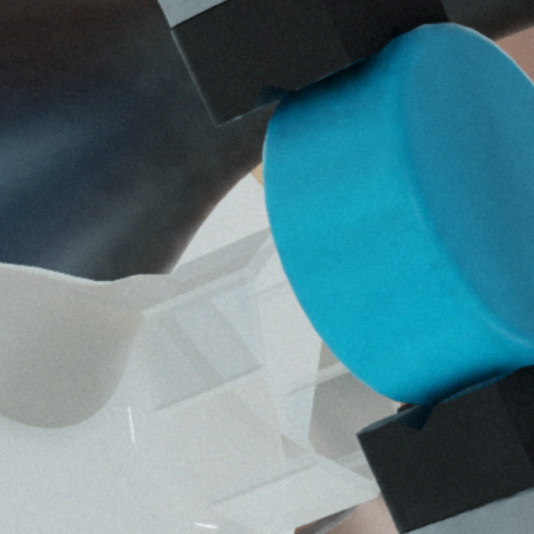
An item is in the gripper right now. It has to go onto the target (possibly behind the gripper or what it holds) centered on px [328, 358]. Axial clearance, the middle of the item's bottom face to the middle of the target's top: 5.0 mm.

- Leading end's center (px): x=365, y=243
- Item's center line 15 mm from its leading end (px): x=504, y=184
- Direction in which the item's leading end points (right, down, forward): [-0.73, 0.31, 0.60]
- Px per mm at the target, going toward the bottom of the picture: 11.4
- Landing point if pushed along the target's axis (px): x=318, y=263
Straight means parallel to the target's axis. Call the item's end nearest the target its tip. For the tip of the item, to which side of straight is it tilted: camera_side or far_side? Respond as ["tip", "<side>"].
["tip", "far_side"]
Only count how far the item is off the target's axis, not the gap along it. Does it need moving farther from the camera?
No.
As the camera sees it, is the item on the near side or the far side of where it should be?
the far side
